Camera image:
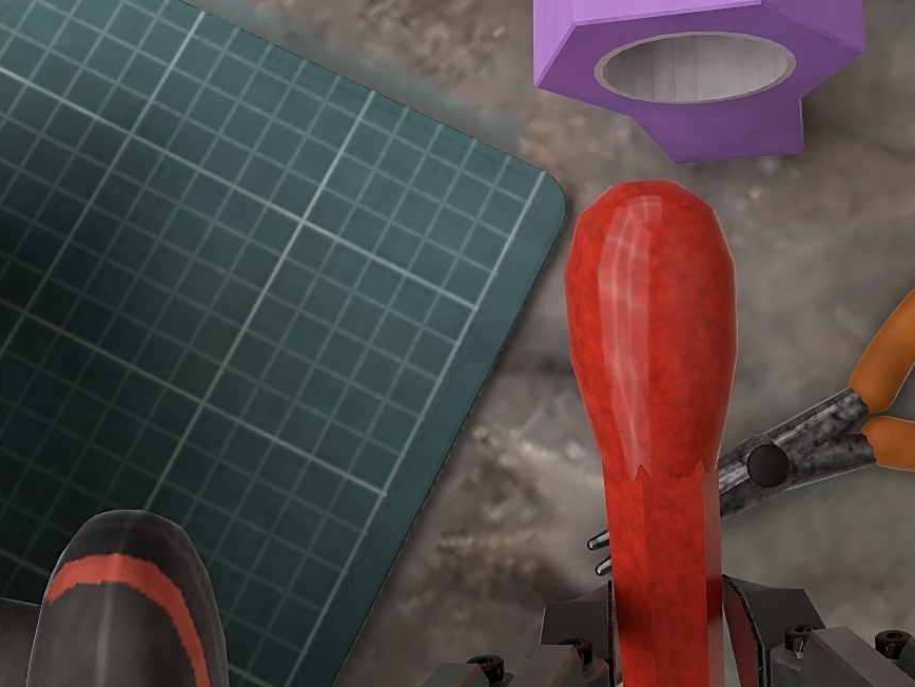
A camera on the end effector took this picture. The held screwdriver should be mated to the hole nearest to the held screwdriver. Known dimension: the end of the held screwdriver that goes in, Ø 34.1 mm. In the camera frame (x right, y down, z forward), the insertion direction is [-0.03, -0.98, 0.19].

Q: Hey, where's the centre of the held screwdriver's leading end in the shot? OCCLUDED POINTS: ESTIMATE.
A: (644, 184)
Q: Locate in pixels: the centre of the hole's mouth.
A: (694, 70)
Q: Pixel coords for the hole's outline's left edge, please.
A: (602, 74)
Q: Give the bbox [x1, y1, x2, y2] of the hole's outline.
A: [602, 35, 787, 101]
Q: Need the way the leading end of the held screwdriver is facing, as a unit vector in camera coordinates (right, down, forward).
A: [-0.06, -1.00, 0.05]
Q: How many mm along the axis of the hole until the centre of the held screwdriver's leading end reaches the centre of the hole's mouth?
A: 25.7 mm
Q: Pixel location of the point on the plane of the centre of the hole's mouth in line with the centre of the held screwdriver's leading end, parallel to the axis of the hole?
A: (640, 65)
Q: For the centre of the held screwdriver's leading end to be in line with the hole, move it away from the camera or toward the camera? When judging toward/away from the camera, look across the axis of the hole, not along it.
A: Away
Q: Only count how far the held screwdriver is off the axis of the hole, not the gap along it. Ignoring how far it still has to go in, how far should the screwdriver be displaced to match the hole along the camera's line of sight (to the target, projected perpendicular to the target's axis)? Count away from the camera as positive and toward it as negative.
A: +4.5 mm
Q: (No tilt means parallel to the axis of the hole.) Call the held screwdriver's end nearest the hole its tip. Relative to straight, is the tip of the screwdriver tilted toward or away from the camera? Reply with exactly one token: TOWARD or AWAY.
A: TOWARD
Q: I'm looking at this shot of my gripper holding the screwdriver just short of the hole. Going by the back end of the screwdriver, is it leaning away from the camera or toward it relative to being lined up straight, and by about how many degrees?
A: Away from the camera, 8°
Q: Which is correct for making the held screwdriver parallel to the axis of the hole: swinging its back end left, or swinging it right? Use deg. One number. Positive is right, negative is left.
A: -1
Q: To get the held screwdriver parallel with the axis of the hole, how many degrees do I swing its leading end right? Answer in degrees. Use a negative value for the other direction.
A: 1
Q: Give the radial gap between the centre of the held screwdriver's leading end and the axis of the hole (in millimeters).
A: 12.2 mm
